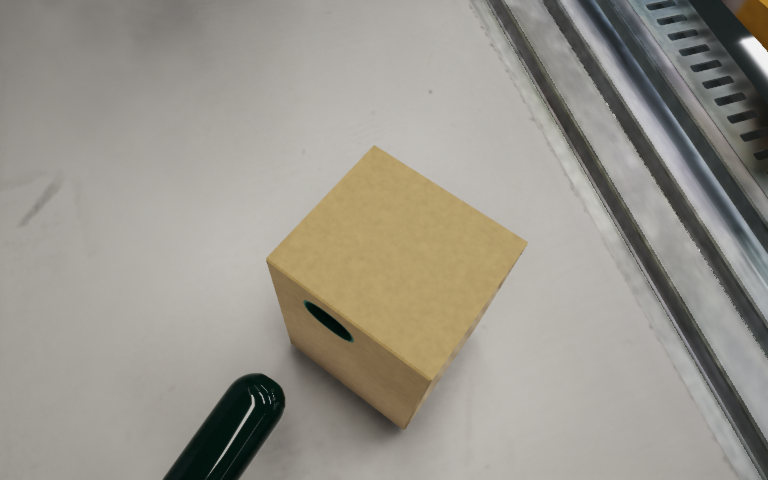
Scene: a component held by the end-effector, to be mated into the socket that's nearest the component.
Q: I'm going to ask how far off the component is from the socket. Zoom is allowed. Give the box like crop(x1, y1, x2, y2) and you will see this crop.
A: crop(110, 160, 430, 480)
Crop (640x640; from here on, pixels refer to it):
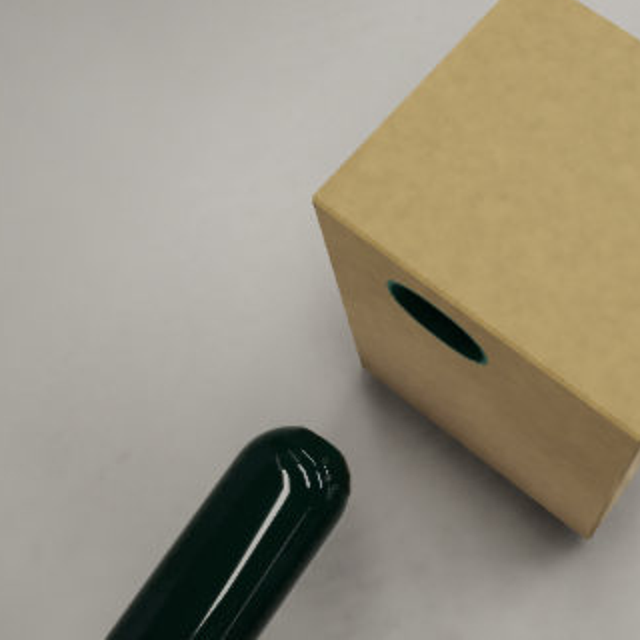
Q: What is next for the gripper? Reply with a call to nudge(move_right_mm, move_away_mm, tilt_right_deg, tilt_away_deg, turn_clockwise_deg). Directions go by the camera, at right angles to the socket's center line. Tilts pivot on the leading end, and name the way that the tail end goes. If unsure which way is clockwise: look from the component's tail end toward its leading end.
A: nudge(1.4, 2.7, -5, 1, 0)
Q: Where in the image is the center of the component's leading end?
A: (323, 439)
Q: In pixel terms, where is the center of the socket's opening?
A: (436, 323)
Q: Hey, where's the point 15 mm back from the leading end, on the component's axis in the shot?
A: (243, 551)
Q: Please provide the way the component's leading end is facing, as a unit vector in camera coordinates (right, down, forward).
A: [0.52, -0.74, 0.42]
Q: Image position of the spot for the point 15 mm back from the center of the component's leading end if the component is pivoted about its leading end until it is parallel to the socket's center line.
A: (234, 544)
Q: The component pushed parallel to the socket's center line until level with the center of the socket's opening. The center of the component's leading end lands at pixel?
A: (431, 311)
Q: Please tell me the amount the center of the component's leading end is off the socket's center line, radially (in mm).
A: 3.0 mm
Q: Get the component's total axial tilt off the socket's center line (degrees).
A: 5°
